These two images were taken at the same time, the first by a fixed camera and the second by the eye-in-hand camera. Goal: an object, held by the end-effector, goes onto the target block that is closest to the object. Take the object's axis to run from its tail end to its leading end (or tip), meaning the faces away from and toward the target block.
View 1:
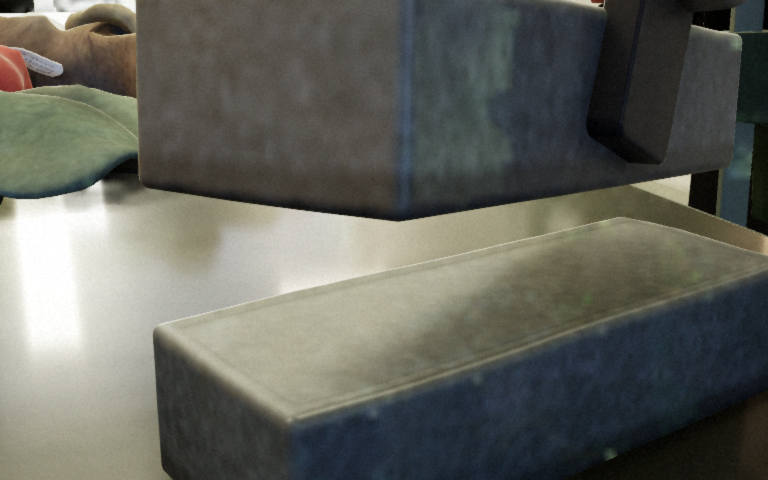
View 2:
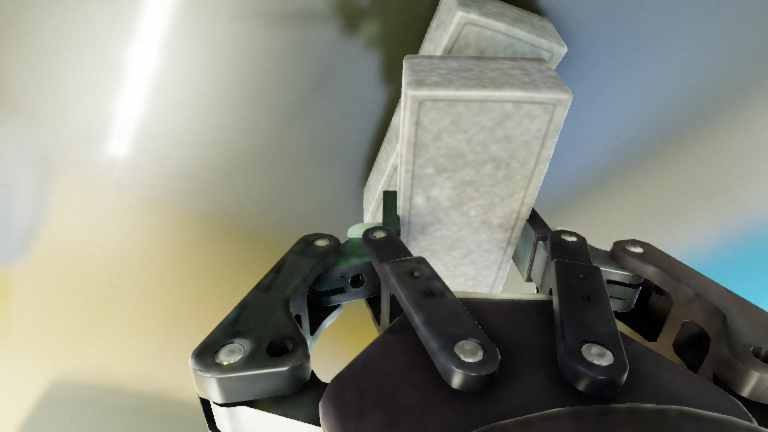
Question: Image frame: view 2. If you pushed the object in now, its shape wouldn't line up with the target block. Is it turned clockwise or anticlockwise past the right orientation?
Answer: It's turned anticlockwise past it.
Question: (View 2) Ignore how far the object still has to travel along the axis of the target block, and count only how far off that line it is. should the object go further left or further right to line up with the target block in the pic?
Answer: further right
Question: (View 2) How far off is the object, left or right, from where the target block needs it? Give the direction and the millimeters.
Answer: 1.2 mm left
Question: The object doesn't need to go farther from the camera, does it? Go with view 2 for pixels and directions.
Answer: No, it doesn't.
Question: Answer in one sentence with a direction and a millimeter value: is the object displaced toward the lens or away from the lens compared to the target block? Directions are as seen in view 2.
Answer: It is displaced 4.2 mm away from the lens.
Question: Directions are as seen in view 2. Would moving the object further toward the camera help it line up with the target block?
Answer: Yes
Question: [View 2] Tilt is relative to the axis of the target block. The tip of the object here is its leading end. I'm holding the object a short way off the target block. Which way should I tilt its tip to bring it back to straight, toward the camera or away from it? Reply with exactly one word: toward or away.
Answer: toward
